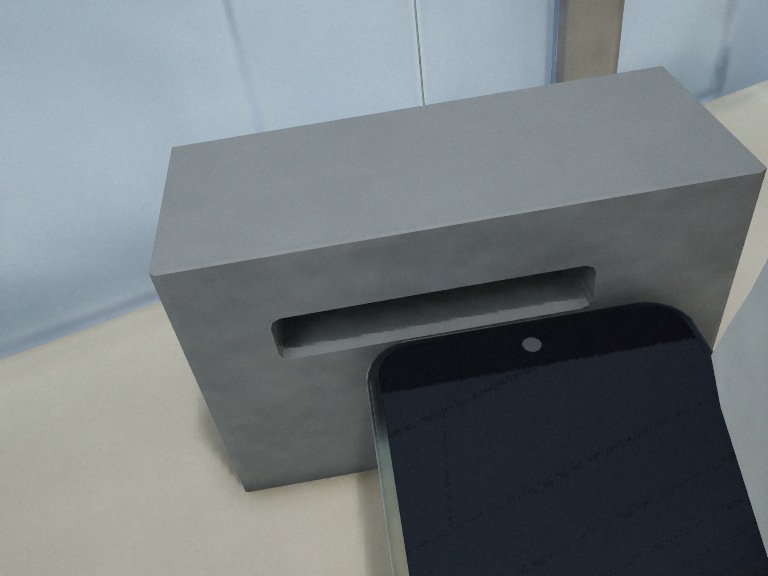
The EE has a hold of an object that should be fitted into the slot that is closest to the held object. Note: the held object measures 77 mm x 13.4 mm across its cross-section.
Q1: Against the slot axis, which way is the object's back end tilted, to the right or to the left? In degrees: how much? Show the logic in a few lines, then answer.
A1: Leading end at (520, 335)
50 mm back along its center line: (589, 525)
If it were straight, that would be at (593, 520)
The difference has a component of 4.8 px to the left
At about 5.32 px/mm, that's 4.8 / 5.32 = 0.9 mm
Its back end leans asin(0.9 / 50) = 1° that way, so its leading end points to the right
Final answer: 1° left
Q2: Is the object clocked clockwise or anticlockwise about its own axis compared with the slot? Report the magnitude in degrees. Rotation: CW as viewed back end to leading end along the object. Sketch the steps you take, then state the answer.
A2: Across its leading end, its midline runs from (383, 358) to (656, 312)
Matched to the slot, that would run from (383, 358) to (656, 312)
So it's rolled about 0°
Final answer: 0°
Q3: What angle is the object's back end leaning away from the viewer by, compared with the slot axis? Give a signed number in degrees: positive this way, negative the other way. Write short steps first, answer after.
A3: Leading end at (520, 335)
50 mm back along its center line: (589, 525)
If it were straight, that would be at (593, 520)
The difference has a component of 3.8 px away from the viewer
At about 2.52 px/mm, that's 3.8 / 2.52 = 1.5 mm
Its back end leans asin(1.5 / 50) = 2° that way, so its leading end points toward the viewer
Final answer: 2
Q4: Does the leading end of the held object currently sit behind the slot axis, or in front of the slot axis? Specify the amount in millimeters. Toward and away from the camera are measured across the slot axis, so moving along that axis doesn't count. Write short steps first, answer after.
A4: Leading end at (520, 335), slot at (435, 313)
Gap along the axis ≈ 4.1 mm
Pushed straight in, it lands at (515, 323)
Its miss has a component of 34.9 px away from the viewer
Scale that way ≈ 2.86 px/mm
Offset = 34.9 / 2.86 = 12.2 mm
Final answer: 12.2 mm behind
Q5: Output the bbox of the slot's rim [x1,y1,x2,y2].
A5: [268, 263, 597, 360]
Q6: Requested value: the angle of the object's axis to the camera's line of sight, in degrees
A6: 50
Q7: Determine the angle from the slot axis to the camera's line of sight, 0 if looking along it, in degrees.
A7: 45
